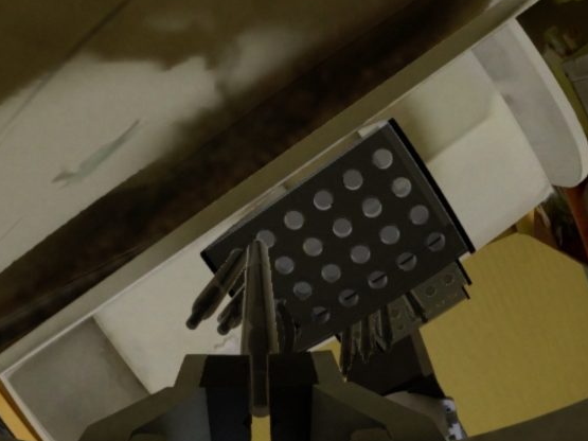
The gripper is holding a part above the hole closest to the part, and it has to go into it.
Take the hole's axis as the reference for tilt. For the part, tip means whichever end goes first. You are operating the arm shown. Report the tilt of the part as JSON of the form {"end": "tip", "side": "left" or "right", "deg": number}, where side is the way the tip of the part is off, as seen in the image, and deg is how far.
{"end": "tip", "side": "left", "deg": 12}

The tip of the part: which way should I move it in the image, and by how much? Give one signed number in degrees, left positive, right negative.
-12°

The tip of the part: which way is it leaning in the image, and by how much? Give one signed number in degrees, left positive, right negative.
12°

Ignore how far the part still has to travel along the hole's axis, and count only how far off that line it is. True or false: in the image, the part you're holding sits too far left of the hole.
True

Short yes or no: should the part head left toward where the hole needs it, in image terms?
No

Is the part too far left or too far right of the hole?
left

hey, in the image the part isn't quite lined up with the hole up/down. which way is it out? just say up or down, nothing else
up
